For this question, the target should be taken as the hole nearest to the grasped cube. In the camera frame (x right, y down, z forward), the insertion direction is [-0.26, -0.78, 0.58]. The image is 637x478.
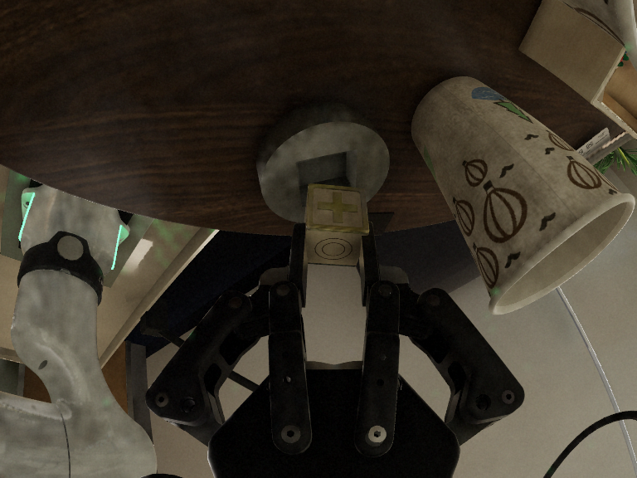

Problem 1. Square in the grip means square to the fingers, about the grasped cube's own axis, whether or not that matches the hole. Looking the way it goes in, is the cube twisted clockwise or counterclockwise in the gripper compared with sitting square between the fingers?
It's twisted clockwise in the gripper.
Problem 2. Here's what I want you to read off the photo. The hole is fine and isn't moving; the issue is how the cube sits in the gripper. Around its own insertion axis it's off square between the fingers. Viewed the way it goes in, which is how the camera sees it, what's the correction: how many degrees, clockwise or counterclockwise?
8 degrees counterclockwise
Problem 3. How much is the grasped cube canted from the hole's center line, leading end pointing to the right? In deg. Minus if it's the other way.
+15
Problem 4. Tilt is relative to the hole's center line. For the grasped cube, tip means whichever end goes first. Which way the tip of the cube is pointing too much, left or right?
It points too much to the right.
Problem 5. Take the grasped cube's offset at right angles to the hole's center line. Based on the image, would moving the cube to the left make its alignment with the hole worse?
Yes
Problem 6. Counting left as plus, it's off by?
3 mm
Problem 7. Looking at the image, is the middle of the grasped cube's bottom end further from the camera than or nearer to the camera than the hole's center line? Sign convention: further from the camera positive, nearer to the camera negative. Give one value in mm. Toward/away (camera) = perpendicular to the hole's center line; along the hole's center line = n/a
+10
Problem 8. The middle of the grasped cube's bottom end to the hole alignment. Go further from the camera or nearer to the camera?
Nearer
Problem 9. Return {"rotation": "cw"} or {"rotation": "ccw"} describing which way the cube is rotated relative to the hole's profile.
{"rotation": "cw"}
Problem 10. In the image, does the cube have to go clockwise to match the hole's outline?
No.
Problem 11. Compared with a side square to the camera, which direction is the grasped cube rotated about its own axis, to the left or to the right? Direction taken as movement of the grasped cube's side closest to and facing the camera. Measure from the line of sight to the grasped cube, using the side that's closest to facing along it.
Right
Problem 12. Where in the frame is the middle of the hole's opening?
[328, 179]
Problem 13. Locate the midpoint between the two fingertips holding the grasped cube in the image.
[333, 235]
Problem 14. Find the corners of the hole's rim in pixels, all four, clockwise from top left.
[295, 162], [357, 149], [355, 194], [302, 207]
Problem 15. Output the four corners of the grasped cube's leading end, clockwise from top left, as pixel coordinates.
[308, 182], [364, 187], [353, 224], [303, 220]
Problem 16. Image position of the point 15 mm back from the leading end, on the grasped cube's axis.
[333, 226]
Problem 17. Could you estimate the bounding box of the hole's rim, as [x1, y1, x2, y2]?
[295, 149, 357, 207]
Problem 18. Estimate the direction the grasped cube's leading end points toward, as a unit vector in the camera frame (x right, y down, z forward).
[0.01, -0.81, 0.58]
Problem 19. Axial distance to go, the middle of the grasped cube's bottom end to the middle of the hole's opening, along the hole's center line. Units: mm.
10 mm
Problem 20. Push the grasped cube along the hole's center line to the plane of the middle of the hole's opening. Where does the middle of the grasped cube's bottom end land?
[327, 193]
